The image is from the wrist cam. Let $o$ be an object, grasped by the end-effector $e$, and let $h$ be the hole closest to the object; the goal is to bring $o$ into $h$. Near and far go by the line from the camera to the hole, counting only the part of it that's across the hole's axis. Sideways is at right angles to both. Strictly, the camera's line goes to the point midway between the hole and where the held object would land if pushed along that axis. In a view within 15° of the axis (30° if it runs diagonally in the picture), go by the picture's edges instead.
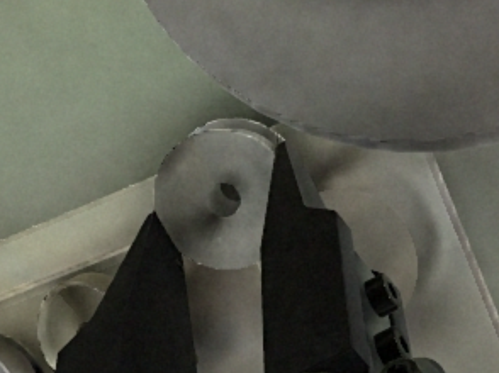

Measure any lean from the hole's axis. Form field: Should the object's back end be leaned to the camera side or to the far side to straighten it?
The back end should be leaned 5° to the far side.
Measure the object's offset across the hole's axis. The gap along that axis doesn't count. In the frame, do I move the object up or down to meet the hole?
down
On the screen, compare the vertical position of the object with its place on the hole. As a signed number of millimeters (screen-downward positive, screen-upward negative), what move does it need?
+22 mm
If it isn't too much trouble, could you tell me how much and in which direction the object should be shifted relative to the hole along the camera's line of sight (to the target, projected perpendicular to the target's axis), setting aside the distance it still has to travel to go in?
11 mm toward the camera
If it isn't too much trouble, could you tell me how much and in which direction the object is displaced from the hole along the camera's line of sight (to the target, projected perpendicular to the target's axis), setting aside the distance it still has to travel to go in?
11 mm away from the camera
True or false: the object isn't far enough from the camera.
False
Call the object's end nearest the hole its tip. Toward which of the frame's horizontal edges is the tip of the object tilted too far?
Toward the top edge
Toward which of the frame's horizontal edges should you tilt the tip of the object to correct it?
Toward the bottom edge
